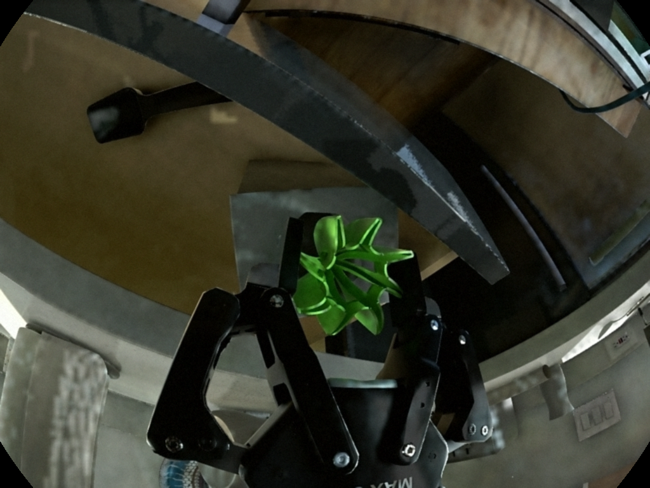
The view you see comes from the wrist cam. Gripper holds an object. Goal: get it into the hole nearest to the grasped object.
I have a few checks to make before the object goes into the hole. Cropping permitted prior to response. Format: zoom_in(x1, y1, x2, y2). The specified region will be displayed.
zoom_in(230, 180, 420, 370)
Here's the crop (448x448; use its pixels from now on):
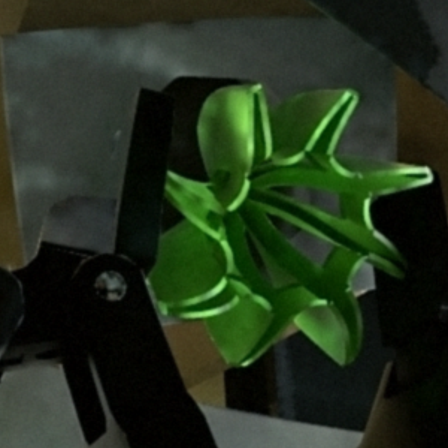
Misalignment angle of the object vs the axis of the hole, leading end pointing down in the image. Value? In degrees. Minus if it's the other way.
2
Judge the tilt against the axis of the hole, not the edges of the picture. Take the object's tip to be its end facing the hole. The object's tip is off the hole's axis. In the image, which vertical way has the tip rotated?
Down
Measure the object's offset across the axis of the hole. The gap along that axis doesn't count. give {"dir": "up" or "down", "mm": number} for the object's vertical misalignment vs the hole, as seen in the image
{"dir": "down", "mm": 2}
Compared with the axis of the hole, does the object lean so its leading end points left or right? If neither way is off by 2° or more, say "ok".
left
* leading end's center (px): [227, 191]
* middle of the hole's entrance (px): [215, 182]
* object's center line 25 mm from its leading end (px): [260, 211]
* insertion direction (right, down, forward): [-0.24, -0.16, 0.96]
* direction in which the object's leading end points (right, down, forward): [-0.30, -0.12, 0.95]
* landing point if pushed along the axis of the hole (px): [222, 187]
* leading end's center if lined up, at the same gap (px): [219, 186]
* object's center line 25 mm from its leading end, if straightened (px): [255, 216]
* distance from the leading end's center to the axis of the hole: 3 mm
